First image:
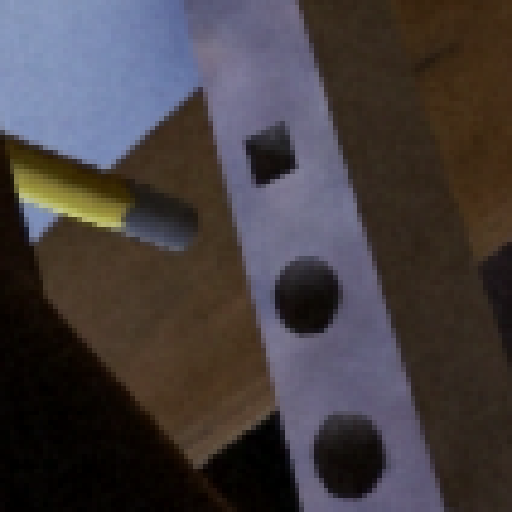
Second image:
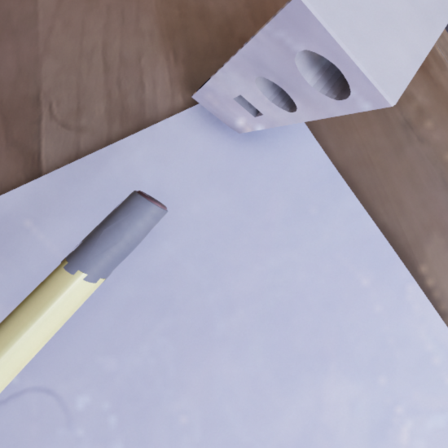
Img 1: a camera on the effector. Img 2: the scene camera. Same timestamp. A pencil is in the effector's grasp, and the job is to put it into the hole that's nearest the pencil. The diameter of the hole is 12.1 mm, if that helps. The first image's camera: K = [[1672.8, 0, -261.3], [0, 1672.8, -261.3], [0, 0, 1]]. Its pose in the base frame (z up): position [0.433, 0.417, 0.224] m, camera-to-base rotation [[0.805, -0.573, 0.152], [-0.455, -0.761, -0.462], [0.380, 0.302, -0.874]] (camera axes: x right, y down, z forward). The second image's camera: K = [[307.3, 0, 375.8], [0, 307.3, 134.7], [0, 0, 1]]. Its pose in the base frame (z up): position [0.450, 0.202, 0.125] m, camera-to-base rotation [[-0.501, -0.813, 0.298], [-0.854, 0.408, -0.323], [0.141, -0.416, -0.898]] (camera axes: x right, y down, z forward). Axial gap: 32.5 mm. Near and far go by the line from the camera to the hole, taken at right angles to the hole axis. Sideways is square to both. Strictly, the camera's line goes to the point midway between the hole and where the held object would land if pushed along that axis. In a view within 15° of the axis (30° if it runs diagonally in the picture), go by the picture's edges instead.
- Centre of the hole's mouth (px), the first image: (306, 295)
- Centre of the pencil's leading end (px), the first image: (181, 226)
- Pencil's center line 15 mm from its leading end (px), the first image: (110, 200)
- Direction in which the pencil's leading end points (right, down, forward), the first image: [0.79, 0.38, 0.49]
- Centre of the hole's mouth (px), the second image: (276, 95)
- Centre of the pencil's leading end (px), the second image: (153, 198)
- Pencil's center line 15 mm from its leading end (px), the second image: (84, 271)
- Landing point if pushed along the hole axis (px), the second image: (261, 85)
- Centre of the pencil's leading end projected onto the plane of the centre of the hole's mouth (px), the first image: (324, 276)
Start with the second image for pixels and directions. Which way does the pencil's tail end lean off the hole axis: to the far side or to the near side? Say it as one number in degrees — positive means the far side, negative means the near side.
0
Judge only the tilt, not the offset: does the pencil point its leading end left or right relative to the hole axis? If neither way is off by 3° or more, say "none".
none
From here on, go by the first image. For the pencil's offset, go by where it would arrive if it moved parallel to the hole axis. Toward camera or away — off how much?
2 mm toward the camera.
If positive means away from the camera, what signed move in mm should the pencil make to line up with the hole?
+2 mm
